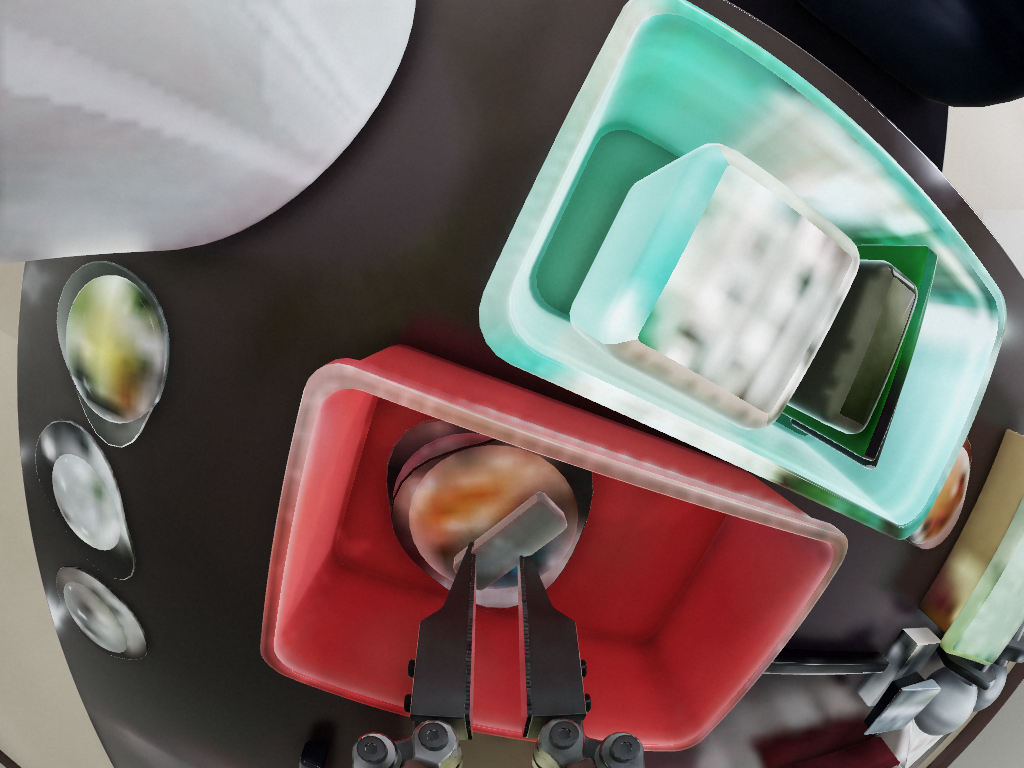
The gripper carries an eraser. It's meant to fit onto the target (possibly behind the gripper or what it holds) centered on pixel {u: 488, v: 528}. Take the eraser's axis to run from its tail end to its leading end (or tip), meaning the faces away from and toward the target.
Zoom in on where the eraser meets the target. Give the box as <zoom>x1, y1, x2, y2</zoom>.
<zoom>420, 390, 660, 630</zoom>
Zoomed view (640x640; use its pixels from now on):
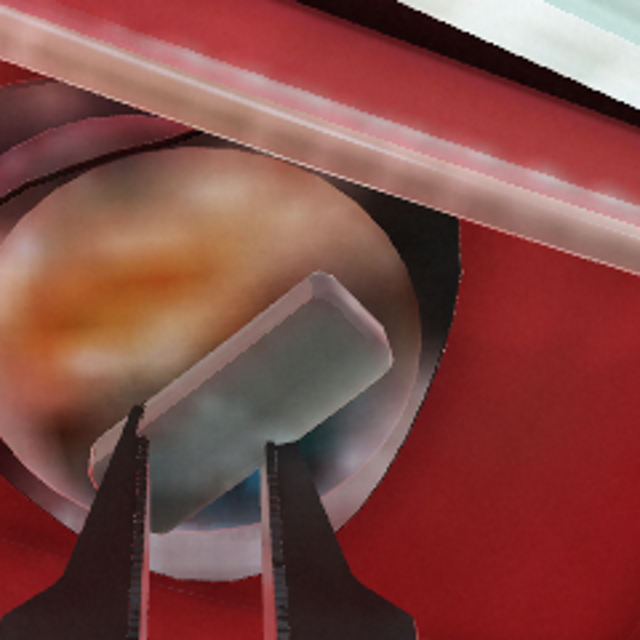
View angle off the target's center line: 31°

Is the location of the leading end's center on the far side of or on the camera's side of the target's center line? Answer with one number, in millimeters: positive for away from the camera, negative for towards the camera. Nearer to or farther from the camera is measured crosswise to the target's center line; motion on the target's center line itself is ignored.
-0.3
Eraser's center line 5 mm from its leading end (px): [237, 410]
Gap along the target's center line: 5.1 mm
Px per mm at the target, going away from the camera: 7.1
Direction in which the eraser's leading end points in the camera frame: [-0.05, -0.22, 0.98]
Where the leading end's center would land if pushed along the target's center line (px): [233, 365]
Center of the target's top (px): [183, 369]
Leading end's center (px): [235, 387]

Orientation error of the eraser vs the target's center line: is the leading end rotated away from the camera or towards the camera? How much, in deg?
Away, 1°
